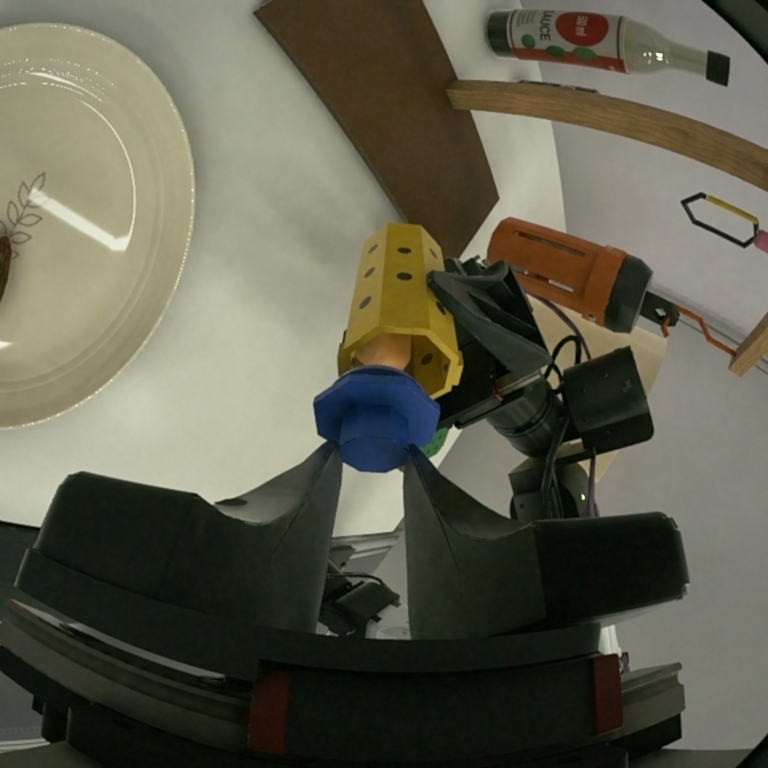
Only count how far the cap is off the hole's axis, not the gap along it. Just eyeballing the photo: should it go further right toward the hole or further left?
It should go further right.

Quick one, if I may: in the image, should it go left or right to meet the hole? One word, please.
right

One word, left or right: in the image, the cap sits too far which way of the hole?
left

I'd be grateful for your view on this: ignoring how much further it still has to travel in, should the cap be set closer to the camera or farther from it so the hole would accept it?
closer

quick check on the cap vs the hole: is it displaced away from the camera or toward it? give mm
away from the camera, 4.9 mm
